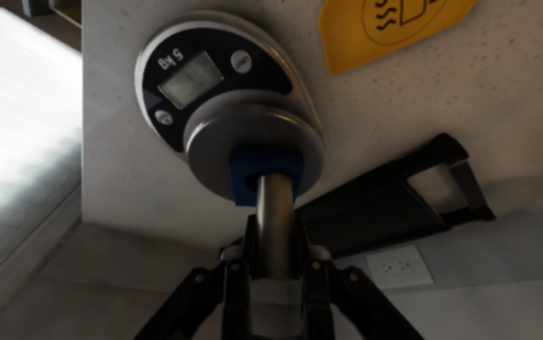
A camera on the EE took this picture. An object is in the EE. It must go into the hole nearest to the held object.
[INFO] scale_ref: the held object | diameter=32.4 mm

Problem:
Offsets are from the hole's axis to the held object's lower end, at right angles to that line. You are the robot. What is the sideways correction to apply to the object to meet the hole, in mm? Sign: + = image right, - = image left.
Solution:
-12.1 mm

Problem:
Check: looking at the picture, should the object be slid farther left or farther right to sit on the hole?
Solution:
Farther left

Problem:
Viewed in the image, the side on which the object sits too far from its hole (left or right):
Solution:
Right

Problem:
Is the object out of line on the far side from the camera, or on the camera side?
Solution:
On the camera side, 4.5 mm.

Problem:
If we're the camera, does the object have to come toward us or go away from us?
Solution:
away from us

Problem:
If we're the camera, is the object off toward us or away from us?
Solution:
toward us

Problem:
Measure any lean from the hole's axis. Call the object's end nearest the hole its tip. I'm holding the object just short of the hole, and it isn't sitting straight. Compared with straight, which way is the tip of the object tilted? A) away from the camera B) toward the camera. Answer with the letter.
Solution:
B

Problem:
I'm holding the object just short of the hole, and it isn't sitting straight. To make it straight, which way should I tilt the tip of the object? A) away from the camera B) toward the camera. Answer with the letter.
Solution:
A
